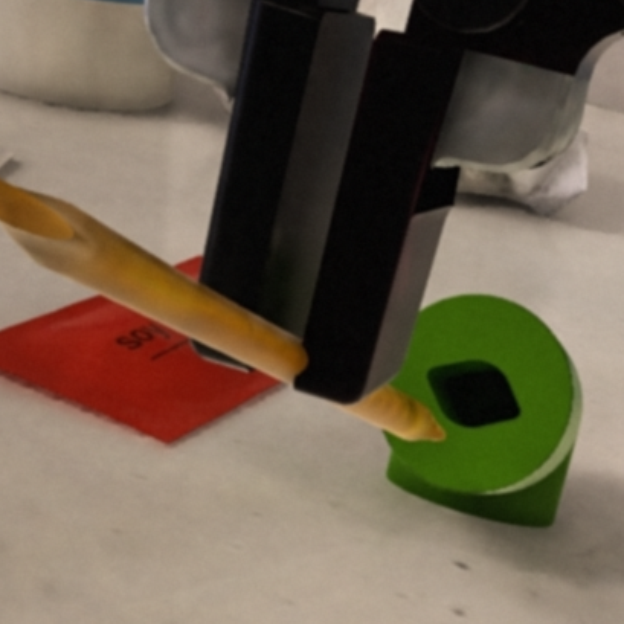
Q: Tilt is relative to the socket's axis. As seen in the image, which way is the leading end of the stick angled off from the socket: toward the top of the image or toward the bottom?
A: bottom
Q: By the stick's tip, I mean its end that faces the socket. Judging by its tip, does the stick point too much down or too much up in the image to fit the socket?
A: down
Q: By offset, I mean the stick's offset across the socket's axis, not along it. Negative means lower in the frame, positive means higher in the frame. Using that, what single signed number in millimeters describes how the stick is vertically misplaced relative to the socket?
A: -5.8 mm
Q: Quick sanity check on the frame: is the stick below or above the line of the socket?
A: Below
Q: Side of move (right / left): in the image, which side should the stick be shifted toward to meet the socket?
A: Right
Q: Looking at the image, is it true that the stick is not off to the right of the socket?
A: Yes
